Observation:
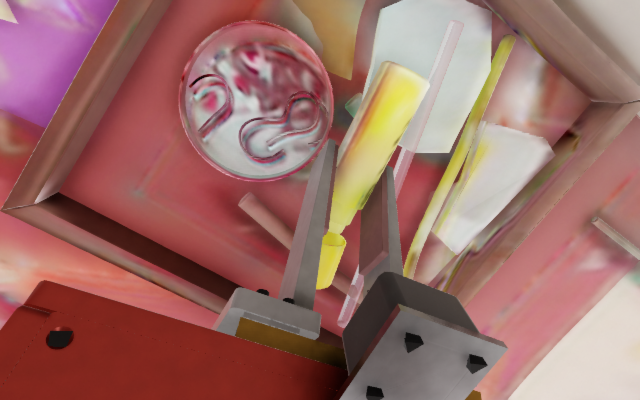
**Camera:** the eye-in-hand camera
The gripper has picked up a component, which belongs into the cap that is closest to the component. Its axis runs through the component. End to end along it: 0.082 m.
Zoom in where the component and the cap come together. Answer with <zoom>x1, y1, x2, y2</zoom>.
<zoom>200, 70, 430, 300</zoom>
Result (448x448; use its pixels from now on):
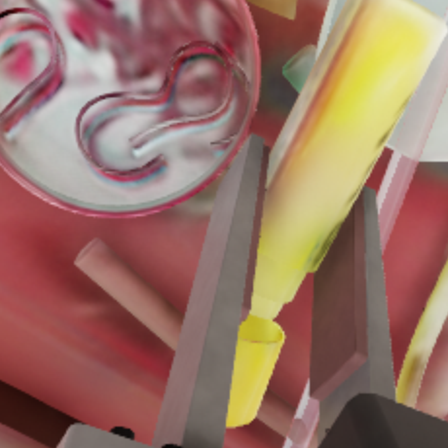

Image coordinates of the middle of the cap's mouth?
(242, 322)

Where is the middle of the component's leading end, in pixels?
(247, 300)

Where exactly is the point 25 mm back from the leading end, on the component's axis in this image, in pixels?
(290, 218)

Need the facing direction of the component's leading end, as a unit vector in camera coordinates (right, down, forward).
[-0.43, 0.86, 0.29]

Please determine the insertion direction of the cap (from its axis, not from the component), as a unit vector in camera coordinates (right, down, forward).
[-0.31, 0.91, 0.28]

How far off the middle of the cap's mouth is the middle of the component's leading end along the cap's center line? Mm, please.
6.5 mm

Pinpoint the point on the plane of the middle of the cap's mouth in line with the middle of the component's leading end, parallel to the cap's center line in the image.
(240, 322)

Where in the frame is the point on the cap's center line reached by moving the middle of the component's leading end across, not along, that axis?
(250, 300)

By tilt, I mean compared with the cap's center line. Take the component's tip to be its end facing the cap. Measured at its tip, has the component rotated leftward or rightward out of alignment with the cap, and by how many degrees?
Leftward, 8°

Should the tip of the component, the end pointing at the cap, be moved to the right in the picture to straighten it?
Yes
